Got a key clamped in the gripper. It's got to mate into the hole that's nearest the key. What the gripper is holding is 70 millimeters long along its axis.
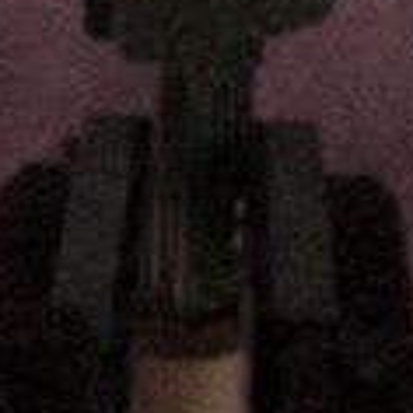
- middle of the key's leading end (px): x=192, y=292
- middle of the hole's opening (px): x=201, y=305
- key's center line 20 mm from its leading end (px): x=197, y=170
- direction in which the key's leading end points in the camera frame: [0.03, 0.66, 0.75]
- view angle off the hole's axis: 55°
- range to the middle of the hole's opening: 21.9 cm
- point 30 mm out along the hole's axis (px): x=168, y=58
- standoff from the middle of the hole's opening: 4 mm
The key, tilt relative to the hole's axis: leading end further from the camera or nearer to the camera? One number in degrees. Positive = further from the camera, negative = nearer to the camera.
20
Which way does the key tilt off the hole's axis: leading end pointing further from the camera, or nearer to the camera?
further
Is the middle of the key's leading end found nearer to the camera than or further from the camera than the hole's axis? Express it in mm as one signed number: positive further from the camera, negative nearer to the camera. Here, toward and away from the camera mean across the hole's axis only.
-3
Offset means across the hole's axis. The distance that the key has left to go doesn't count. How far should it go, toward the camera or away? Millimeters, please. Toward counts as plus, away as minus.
-3 mm
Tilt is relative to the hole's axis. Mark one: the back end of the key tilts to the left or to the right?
right
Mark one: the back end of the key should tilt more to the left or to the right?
left
